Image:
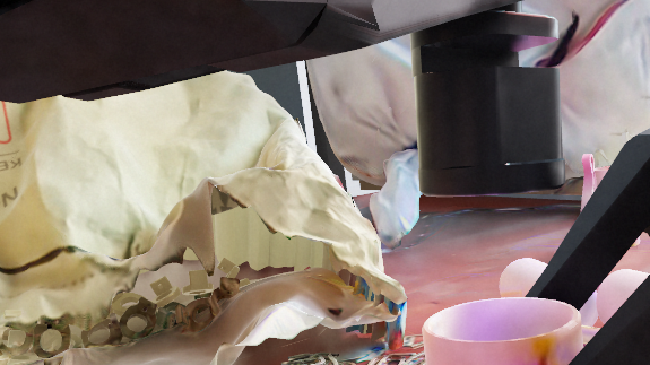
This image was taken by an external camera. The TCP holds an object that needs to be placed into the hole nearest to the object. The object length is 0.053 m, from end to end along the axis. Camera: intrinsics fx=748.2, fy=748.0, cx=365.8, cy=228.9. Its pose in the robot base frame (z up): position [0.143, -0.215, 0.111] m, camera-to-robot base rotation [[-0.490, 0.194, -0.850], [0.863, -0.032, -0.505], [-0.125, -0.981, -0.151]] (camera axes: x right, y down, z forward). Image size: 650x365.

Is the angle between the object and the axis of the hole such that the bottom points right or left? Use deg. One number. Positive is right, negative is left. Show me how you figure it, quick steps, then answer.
Bottom at [491, 190]
30 mm back along its center line: [483, 30]
If it were straight, that would be at [475, 30]
The difference has a component of 8.0 px right
At about 5.48 px/mm, that's 8.0 / 5.48 = 1.5 mm
Its back end leans asin(1.5 / 30) = 3° that way, so its bottom points left
Answer: -3

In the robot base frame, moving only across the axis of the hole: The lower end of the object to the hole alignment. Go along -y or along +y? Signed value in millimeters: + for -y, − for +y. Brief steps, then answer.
Move right ≈ -0.9 mm, along [-0.36, 0.93, 0.00]
Move farther from the camera ≈ 2.1 mm, along [-0.93, -0.36, 0.00]
y: -0.9 × 0.93 + 2.1 × -0.36 = -1.6 mm
Answer: 1.6

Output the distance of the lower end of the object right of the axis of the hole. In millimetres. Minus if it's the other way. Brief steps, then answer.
Bottom at [491, 190], hole at [499, 318]
Gap along the axis ≈ 25.7 mm
Pushed straight in, it lands at [504, 320]
Its miss has a component of 4.7 px right
Scale that way ≈ 5.15 px/mm
Offset = 4.7 / 5.15 = 0.9 mm
Answer: 0.9

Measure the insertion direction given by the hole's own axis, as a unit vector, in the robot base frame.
[0.00, 0.00, -1.00]

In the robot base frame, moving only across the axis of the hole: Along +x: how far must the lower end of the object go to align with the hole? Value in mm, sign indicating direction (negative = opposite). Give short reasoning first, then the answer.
Move right ≈ -0.9 mm, along [-0.36, 0.93, 0.00]
Move farther from the camera ≈ 2.1 mm, along [-0.93, -0.36, 0.00]
x: -0.9 × -0.36 + 2.1 × -0.93 = -1.6 mm
Answer: -1.6

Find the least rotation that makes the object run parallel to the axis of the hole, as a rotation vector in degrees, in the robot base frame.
[1, 4, 0]

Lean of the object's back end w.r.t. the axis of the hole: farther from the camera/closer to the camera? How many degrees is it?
Farther, 4°

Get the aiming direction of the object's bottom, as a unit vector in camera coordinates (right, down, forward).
[0.07, 0.99, 0.10]

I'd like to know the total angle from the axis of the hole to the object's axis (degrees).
4°
